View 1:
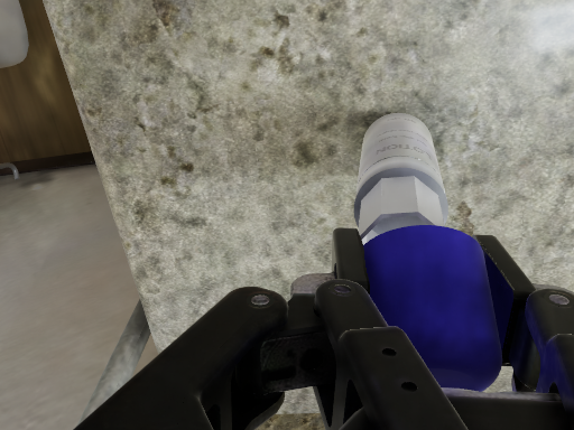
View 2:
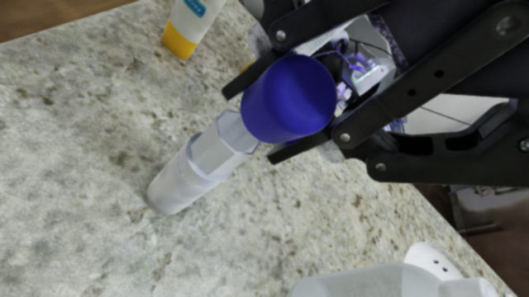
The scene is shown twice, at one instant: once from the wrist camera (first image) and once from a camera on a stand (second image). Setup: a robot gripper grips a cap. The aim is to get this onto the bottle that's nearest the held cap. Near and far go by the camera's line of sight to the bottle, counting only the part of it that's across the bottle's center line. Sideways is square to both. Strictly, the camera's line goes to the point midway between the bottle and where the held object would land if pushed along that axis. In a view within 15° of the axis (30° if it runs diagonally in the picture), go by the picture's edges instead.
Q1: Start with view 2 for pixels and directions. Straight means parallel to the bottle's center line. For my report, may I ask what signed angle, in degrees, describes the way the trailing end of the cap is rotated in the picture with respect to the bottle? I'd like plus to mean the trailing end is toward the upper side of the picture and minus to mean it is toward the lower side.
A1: -5°
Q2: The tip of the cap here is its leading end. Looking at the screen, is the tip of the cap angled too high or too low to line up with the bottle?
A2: Too high
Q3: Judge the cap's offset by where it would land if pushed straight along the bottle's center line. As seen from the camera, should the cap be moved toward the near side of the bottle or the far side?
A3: near
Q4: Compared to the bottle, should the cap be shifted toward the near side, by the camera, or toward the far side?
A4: Toward the near side, 8.1 mm.
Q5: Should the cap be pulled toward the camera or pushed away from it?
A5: pulled
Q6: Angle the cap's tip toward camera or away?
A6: toward
